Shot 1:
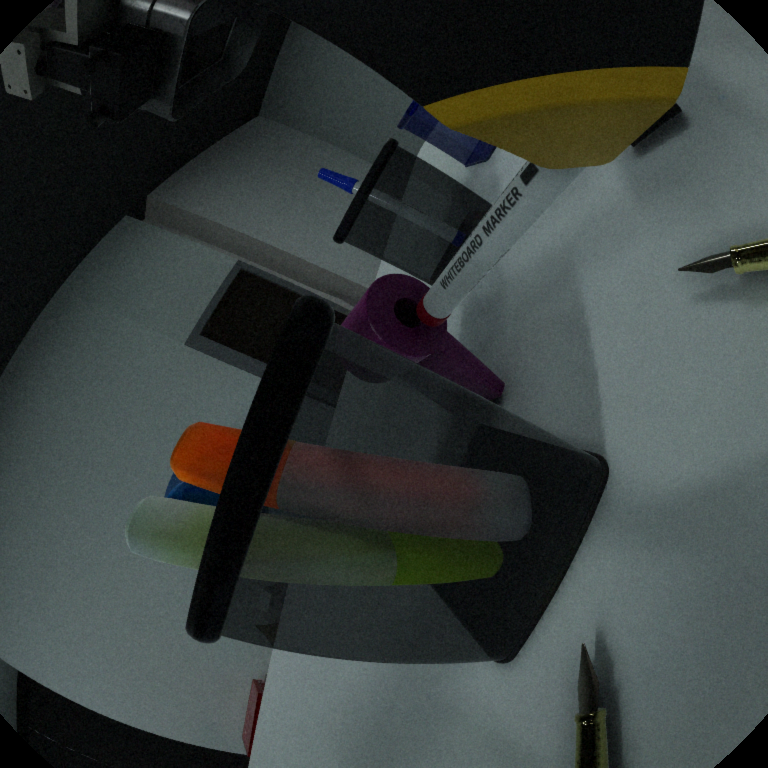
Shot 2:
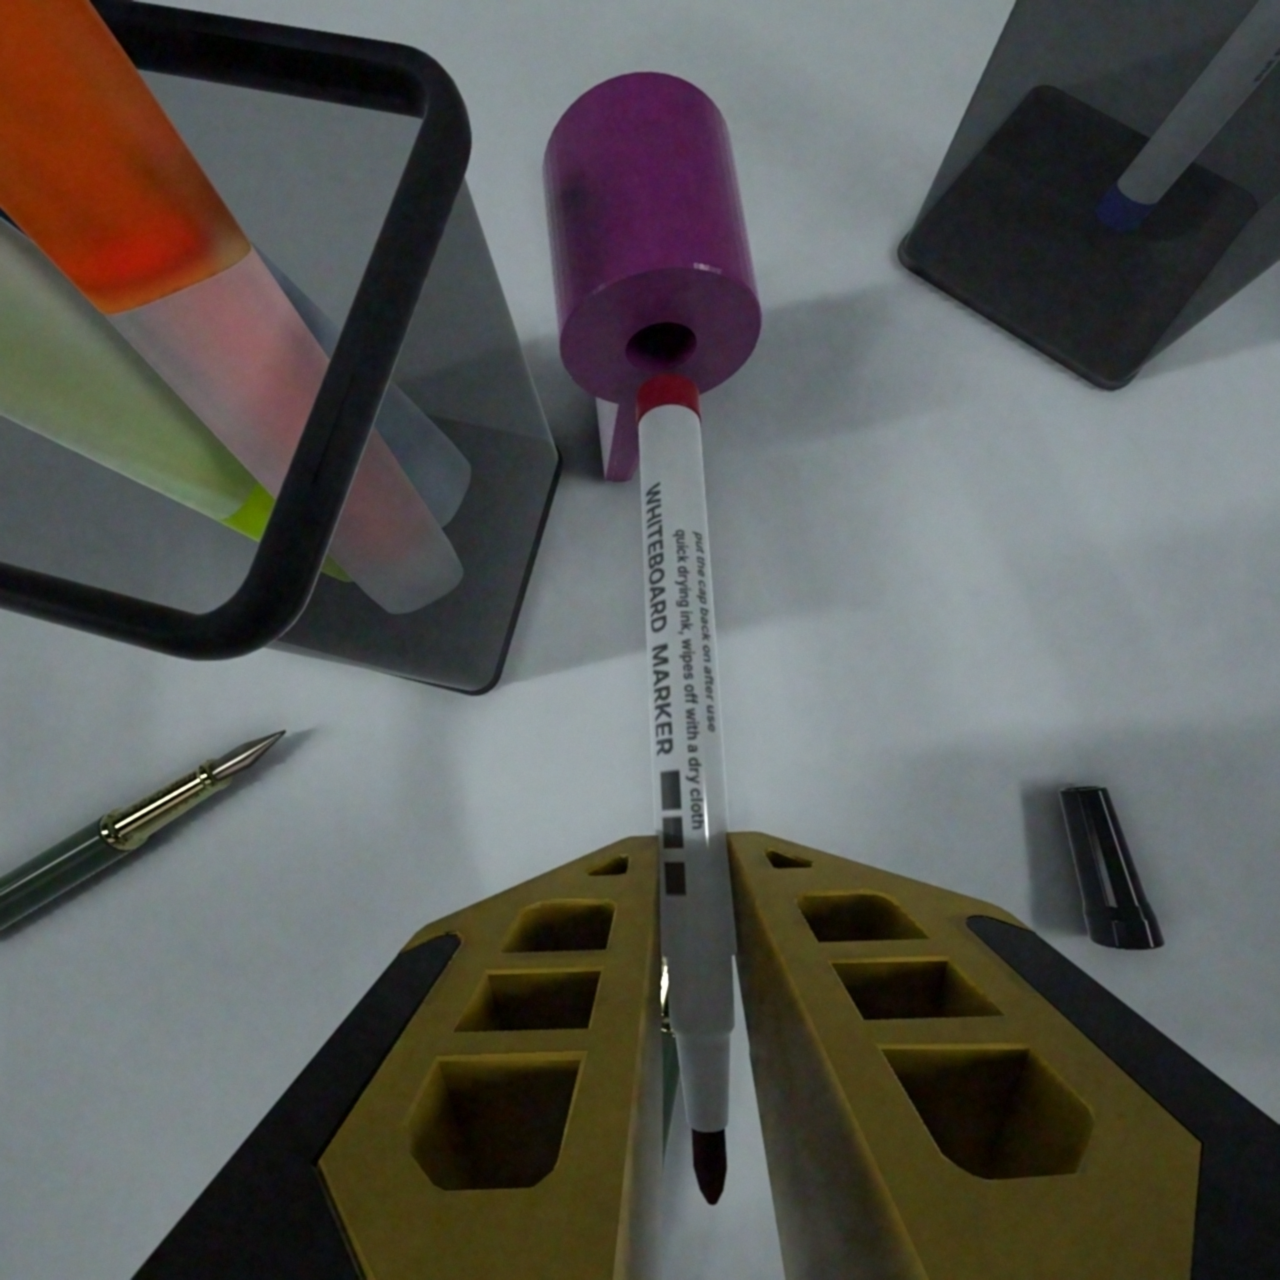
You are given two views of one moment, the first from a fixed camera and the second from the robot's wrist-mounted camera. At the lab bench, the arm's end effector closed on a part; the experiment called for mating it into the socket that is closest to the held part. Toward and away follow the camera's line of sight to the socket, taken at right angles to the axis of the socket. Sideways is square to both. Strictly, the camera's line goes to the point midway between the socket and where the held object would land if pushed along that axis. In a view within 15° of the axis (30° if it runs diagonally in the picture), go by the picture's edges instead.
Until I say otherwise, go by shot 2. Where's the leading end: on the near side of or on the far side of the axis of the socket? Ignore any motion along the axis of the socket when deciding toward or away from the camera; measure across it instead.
Far side

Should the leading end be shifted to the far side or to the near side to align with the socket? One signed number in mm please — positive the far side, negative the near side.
-7.1

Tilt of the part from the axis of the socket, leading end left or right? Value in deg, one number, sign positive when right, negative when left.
4

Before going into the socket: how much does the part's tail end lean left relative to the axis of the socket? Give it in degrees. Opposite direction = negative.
4

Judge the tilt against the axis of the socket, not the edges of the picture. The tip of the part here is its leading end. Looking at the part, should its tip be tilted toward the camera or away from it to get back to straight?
toward

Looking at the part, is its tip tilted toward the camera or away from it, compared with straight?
away
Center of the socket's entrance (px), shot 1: x=409, y=312
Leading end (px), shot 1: x=430, y=312
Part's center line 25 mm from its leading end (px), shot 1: x=456, y=282
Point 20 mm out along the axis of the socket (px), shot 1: x=434, y=289
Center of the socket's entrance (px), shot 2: x=661, y=348
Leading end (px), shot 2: x=667, y=397
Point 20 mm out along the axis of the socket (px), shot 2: x=674, y=442
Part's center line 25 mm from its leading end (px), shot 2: x=673, y=501
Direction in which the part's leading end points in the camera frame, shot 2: [-0.03, -0.94, 0.33]
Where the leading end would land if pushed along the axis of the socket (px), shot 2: x=663, y=371
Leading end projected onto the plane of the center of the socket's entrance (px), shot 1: x=423, y=318

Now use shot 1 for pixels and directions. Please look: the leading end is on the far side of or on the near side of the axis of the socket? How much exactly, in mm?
3.7 mm to the far side

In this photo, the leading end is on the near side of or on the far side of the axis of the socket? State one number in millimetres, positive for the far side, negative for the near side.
3.7

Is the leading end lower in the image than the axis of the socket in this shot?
Yes
